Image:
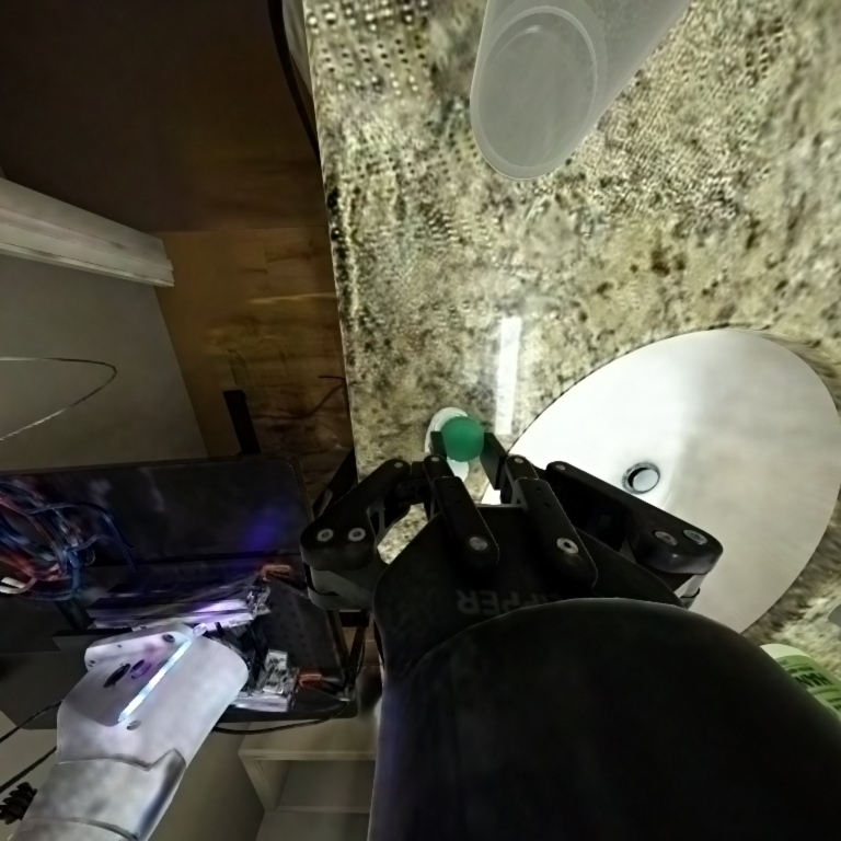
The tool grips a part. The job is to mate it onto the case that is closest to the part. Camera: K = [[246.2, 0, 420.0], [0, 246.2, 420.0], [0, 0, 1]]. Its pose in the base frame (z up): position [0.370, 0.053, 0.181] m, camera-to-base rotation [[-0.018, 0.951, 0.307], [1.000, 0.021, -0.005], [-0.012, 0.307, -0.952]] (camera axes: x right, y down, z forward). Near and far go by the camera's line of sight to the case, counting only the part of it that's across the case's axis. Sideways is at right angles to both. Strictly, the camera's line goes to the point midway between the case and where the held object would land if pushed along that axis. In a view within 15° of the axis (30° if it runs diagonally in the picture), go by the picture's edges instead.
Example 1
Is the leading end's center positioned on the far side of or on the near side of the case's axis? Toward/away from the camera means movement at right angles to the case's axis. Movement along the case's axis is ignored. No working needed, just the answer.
Far side

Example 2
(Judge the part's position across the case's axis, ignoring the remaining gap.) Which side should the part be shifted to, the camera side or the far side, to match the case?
The camera side, 5 mm.
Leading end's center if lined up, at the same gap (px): x=452, y=433
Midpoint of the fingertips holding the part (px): x=460, y=443

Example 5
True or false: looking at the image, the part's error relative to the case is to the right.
True

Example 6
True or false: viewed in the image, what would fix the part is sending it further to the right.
False

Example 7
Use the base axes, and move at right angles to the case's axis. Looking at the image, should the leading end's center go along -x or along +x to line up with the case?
-x

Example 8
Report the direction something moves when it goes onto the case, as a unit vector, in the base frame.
[0.00, 0.00, -1.00]

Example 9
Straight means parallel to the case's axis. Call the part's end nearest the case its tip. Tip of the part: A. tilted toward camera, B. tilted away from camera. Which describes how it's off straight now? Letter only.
B

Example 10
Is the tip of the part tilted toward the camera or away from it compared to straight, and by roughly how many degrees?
Away from the camera, 6°
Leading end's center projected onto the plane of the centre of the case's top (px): x=459, y=434
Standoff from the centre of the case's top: 6 mm
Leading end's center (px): x=460, y=437

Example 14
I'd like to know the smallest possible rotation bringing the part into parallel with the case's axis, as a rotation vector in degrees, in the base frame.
[-2, 6, 0]
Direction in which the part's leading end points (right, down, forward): [0.04, -0.21, 0.98]
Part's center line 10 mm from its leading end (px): x=462, y=442

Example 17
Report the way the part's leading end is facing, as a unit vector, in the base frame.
[0.10, 0.03, -0.99]
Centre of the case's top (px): x=451, y=430
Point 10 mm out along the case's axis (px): x=453, y=435
